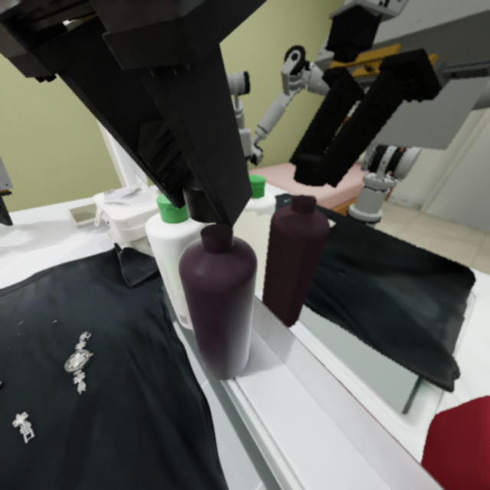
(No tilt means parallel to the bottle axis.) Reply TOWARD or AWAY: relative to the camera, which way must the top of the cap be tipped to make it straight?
AWAY
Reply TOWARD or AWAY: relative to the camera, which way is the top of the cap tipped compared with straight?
TOWARD
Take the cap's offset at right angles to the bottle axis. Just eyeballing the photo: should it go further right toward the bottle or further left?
It should go further right.
